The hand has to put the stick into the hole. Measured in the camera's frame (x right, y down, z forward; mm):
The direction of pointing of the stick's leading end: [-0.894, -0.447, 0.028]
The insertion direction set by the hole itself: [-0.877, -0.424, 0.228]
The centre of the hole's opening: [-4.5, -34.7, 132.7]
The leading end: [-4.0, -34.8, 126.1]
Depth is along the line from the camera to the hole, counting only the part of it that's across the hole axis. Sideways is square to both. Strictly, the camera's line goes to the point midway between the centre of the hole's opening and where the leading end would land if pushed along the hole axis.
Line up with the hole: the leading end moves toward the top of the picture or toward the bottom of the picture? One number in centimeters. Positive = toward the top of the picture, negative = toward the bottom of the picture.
-0.19
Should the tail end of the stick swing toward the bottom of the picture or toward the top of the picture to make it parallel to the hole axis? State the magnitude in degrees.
3 deg up
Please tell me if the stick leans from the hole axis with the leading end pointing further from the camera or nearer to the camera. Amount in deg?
11 deg nearer
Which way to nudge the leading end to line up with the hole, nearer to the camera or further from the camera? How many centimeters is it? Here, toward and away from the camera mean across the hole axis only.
0.61 cm further
